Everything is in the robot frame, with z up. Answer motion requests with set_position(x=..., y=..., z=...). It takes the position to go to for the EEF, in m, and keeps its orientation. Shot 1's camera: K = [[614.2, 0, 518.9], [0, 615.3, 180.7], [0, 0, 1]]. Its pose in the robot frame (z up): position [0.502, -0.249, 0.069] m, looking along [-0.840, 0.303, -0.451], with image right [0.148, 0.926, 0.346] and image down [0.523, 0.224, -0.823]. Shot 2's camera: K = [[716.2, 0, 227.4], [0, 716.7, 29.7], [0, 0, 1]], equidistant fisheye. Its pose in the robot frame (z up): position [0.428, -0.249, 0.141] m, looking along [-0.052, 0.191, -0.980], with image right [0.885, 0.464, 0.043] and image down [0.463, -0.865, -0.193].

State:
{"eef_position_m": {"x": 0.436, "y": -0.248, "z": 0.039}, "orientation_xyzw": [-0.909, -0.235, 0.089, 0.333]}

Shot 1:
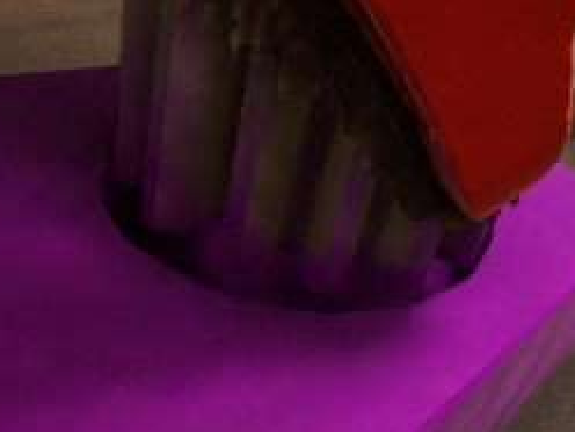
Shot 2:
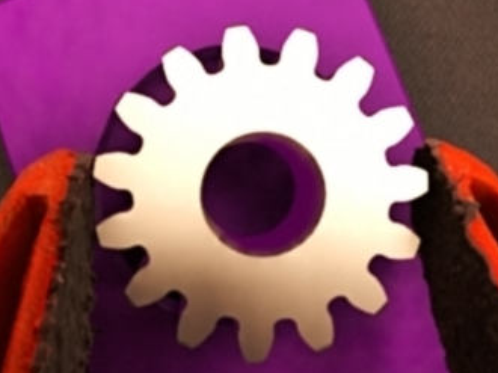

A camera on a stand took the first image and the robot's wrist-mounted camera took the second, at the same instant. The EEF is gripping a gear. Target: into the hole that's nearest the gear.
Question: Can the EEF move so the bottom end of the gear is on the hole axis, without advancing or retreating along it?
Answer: set_position(x=0.434, y=-0.249, z=0.039)

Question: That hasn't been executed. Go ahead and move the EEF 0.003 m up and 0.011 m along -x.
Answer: set_position(x=0.425, y=-0.248, z=0.042)
